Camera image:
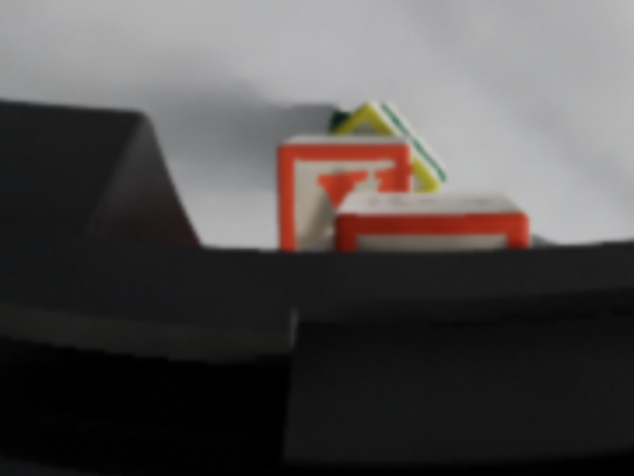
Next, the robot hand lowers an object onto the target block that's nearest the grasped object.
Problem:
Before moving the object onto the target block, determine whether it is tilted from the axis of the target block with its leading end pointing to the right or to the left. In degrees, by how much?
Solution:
Unclear from this view: probably between 27 deg left and 11 deg right. I'd look again from closer, or from another side.

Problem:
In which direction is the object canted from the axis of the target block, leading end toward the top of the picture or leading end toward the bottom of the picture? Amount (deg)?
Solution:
Hard to tell from this view: probably between 12 deg up and 26 deg down. A closer look or another angle would help.

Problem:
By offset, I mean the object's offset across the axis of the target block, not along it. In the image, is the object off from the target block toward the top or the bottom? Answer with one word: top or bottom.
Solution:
bottom

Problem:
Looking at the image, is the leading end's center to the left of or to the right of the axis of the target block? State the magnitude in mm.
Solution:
right, 17.8 mm

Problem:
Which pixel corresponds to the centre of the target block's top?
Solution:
(344, 209)

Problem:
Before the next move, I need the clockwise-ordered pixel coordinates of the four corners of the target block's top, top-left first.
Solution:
(276, 142), (412, 143), (414, 273), (277, 272)

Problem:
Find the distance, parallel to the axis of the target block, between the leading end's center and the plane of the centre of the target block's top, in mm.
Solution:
Unclear from nearly end-on: about 17 to 39 mm. A look from the side would help.

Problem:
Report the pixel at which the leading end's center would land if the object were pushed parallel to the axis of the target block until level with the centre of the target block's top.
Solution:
(425, 237)

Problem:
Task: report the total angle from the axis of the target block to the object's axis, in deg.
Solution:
1 deg
